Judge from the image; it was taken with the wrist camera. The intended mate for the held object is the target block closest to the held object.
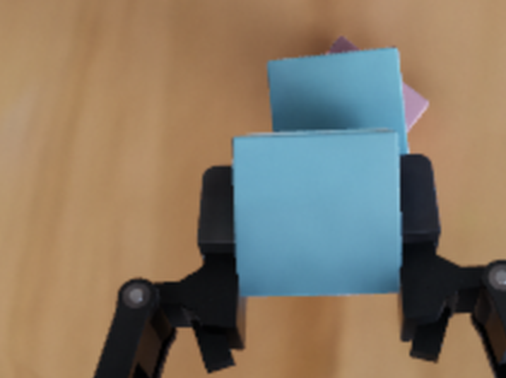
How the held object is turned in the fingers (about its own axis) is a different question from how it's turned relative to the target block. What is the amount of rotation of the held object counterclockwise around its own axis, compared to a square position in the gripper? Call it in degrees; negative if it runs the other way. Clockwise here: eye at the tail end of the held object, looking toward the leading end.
-1.3
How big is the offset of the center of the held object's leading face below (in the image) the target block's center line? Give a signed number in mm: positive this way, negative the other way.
17
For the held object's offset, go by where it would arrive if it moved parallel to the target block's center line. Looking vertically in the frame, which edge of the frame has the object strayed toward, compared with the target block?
The bottom edge
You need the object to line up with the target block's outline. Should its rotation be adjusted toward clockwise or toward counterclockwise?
It should be adjusted toward counterclockwise.
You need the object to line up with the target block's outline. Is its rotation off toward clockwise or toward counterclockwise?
It's off toward clockwise.
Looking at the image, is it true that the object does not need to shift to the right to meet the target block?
No
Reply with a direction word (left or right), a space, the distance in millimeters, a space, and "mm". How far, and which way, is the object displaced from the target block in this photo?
left 3 mm
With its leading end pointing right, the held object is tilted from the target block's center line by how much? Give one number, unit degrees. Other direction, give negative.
-3.9
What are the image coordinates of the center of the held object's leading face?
(321, 198)
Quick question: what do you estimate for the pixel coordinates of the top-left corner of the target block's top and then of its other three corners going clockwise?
(265, 60), (397, 45), (411, 179), (277, 192)
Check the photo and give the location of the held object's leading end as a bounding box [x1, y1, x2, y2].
[251, 127, 391, 265]
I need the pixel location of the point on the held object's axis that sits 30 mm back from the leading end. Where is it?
(316, 216)
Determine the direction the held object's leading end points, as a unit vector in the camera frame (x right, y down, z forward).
[0.10, 0.14, 0.99]
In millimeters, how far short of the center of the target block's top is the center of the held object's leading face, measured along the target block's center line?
Hard to tell from nearly end-on: about 0 to 17 mm. A side view would help.
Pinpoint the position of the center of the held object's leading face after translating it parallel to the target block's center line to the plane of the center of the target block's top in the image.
(322, 196)
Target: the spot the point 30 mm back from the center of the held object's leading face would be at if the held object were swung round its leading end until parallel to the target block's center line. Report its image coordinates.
(305, 215)
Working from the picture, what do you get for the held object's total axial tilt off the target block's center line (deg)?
3.9°
